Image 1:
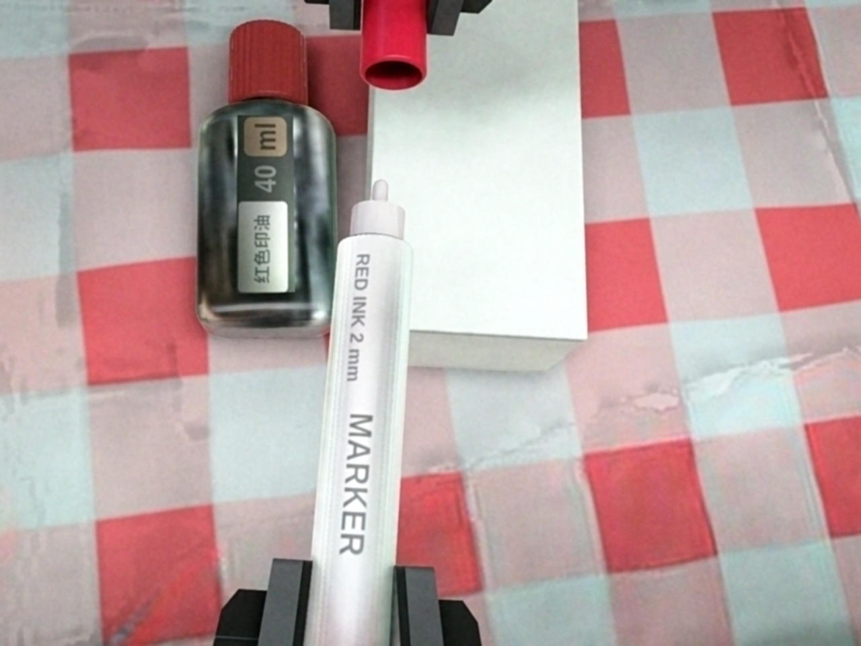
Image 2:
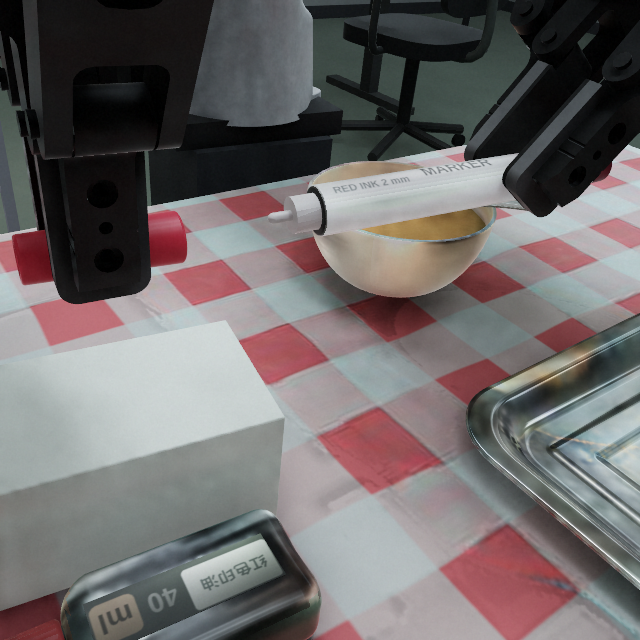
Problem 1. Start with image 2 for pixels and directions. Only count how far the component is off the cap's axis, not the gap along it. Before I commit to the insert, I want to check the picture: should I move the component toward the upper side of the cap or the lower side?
Move it toward the lower side in the picture.

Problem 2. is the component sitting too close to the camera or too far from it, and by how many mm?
too close to the camera, 3 mm

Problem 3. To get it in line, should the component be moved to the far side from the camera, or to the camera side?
To the far side from the camera, 3 mm.

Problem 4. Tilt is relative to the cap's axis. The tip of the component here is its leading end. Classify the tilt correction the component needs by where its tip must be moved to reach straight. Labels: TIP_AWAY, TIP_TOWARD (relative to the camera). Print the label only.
TIP_TOWARD

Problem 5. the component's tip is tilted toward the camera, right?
no
